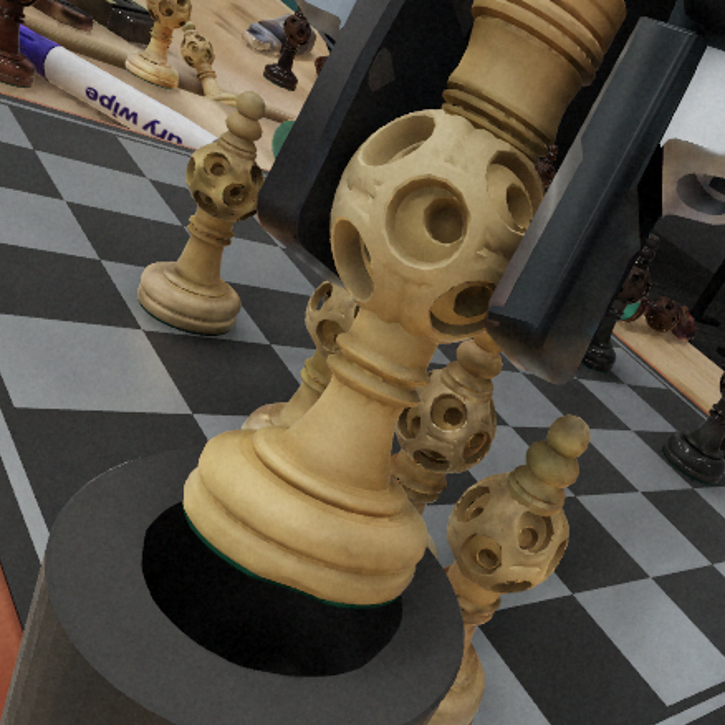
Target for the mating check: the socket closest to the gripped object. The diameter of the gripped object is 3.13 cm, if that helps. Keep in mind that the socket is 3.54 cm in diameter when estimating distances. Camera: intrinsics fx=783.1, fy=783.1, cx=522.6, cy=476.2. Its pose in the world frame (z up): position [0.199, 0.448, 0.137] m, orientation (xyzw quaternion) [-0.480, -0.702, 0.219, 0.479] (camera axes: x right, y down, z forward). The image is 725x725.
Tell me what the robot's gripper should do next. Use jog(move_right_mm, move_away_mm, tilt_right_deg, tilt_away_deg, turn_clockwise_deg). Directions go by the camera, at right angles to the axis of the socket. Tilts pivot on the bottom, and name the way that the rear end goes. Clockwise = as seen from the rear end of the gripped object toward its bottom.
jog(-0.4, 0.2, -1, -14, 0)
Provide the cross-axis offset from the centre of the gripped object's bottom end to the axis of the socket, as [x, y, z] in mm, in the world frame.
[-0.2, -0.4, 0.0]
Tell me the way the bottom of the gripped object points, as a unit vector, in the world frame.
[0.24, 0.00, -0.97]
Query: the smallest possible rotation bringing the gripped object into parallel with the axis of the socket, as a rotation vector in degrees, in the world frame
[0, 14, 0]
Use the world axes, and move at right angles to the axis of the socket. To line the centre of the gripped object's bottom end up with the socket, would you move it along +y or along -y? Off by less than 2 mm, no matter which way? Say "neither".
neither
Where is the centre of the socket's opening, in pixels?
(281, 573)
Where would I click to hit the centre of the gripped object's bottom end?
(298, 542)
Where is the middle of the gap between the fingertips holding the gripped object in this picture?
(413, 313)
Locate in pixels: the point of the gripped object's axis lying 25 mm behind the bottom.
(378, 375)
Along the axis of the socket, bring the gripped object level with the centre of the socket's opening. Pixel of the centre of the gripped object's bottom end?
(283, 575)
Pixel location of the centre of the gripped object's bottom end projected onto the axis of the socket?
(296, 540)
